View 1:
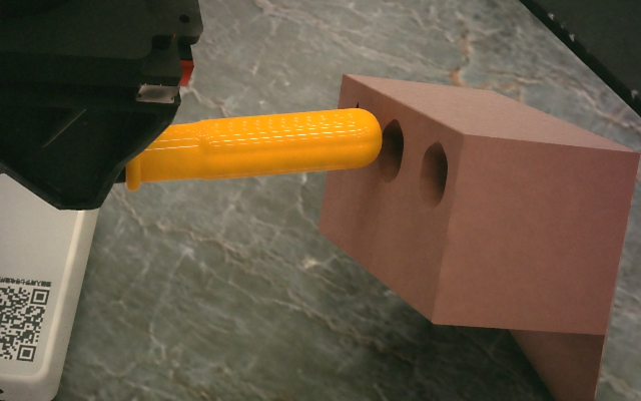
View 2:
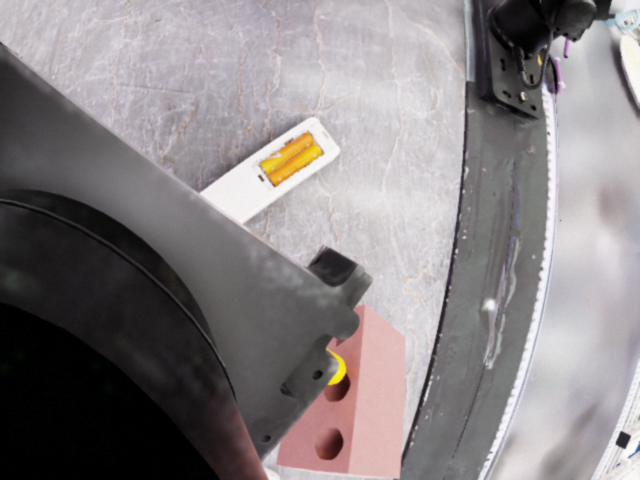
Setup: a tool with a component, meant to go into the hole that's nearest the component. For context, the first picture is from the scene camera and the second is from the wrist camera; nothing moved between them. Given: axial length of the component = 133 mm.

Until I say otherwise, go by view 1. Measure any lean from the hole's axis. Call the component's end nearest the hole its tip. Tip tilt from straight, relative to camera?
8.9° toward the camera.

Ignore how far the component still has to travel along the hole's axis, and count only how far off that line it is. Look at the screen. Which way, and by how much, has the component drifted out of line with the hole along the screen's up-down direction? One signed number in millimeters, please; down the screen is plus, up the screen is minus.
-4 mm

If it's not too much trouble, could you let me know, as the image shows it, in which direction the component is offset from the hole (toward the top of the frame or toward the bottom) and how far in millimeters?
Toward the top of the frame, 4 mm

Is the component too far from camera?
Yes

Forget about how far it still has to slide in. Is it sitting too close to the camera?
No

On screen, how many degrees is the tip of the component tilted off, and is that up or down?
10.3°, up

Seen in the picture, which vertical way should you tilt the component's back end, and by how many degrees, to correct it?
Up, 10.3°

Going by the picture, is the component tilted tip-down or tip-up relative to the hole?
tip-up
